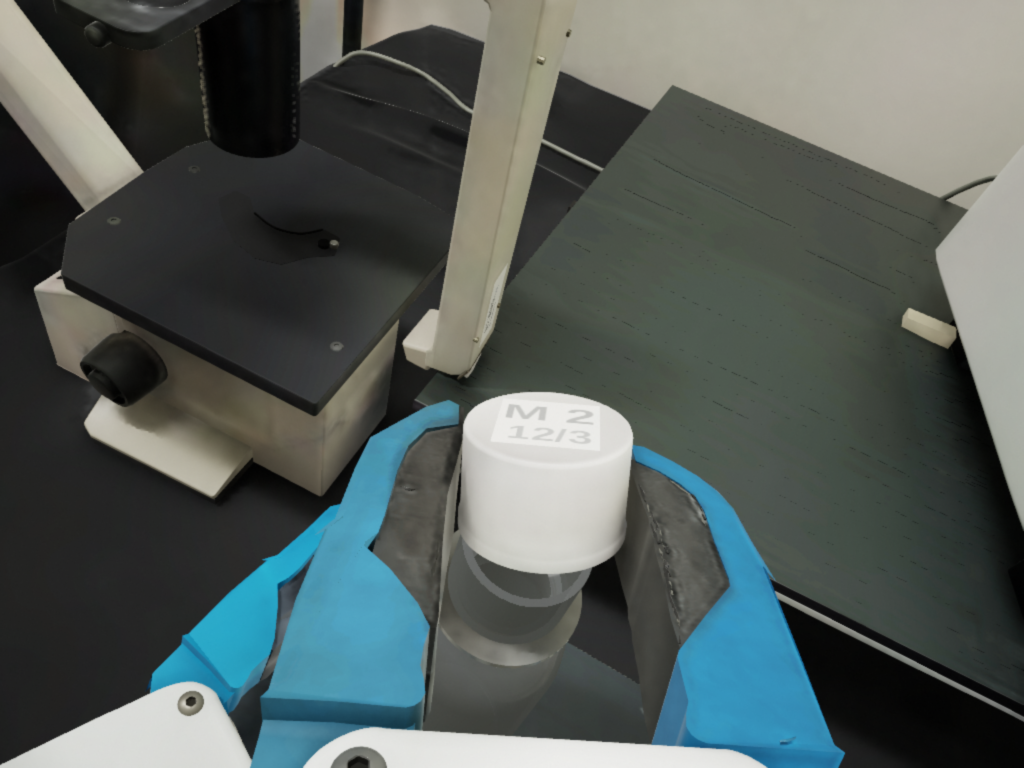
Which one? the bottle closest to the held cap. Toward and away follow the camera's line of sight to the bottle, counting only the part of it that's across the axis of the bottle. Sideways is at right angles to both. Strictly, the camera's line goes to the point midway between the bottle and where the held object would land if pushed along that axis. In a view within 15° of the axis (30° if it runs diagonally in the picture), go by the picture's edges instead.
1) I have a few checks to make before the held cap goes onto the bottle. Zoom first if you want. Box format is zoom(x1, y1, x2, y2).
zoom(370, 350, 700, 680)
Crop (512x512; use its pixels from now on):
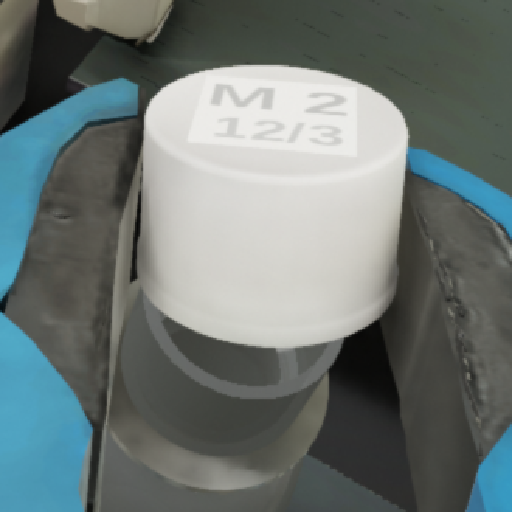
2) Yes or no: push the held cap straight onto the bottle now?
No. Swing the held cap's top 19° right and 21° towards the camera, pivoting on its lower end. Then slide it straight on.
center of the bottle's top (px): (246, 298)
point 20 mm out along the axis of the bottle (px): (277, 236)
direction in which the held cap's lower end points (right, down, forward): [-0.04, 0.92, 0.38]
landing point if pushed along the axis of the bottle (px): (249, 299)
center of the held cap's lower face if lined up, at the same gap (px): (262, 265)
